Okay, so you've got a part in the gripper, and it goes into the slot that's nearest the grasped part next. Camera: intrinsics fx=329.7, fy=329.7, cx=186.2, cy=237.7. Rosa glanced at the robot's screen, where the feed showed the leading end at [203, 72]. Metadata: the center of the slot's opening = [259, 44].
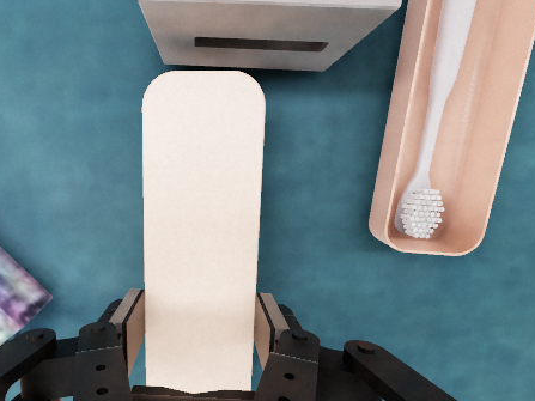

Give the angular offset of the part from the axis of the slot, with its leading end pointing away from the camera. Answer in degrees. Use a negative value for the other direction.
1
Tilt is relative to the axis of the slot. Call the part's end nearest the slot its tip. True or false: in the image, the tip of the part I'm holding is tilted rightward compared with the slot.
False
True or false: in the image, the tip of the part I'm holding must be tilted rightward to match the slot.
True
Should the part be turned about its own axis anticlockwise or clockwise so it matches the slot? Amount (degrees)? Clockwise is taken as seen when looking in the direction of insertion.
0°
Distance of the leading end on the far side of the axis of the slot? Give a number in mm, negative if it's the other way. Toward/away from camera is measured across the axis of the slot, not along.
-8
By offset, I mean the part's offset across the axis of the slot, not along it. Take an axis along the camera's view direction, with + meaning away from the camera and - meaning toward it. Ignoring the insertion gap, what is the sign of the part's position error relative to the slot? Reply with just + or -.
-
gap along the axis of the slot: 13 mm
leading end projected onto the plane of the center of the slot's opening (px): [206, 36]
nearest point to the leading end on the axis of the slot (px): [255, 79]
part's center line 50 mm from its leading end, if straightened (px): [195, 195]
